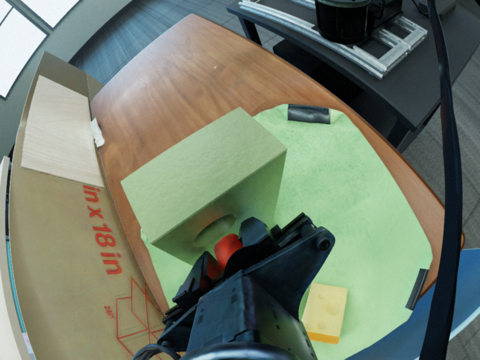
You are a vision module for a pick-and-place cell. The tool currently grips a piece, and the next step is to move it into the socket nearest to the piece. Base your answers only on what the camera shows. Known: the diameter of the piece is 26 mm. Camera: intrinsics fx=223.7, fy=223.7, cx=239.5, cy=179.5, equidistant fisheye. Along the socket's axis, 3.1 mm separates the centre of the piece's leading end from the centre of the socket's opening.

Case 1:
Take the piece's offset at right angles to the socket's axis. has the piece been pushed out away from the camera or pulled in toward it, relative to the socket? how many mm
pushed out away from the camera, 9.6 mm
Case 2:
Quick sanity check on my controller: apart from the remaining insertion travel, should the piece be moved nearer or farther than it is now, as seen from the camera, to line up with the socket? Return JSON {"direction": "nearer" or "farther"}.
{"direction": "nearer"}
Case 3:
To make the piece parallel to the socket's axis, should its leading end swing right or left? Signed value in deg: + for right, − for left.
+1
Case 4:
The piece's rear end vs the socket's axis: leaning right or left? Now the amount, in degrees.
Right, 1°
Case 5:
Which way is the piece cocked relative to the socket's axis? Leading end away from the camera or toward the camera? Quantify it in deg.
Toward, 14°
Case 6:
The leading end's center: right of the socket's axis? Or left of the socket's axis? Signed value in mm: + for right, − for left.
+0.4
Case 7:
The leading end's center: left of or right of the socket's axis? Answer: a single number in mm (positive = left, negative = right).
-0.4
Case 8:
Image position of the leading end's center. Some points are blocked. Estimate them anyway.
[221, 238]
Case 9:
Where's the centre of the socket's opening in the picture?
[215, 231]
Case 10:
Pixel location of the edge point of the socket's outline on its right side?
[236, 216]
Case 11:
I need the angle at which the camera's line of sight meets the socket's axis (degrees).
71°
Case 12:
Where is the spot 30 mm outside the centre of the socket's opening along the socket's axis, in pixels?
[245, 270]
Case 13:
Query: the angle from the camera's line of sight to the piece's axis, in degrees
87°
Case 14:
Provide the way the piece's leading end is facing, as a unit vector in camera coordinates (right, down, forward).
[-0.62, -0.76, 0.20]
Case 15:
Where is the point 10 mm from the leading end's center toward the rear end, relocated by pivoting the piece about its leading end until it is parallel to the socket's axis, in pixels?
[230, 250]
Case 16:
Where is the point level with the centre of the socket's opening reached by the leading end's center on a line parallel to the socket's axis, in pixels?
[218, 234]
